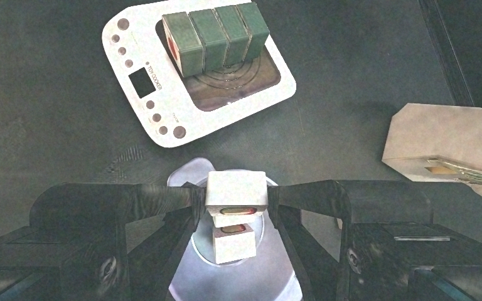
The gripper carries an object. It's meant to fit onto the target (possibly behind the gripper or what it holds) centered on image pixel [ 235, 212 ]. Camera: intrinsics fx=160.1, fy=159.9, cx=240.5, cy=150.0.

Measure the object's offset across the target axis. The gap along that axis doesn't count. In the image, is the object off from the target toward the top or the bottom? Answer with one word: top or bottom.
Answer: bottom

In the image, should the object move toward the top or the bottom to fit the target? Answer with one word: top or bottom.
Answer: top

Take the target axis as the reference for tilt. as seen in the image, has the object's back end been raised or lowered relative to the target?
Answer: it's been raised.

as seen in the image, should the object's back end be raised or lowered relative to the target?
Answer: it should be lowered.

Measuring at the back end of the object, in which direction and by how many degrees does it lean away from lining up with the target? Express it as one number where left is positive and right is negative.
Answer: +11°
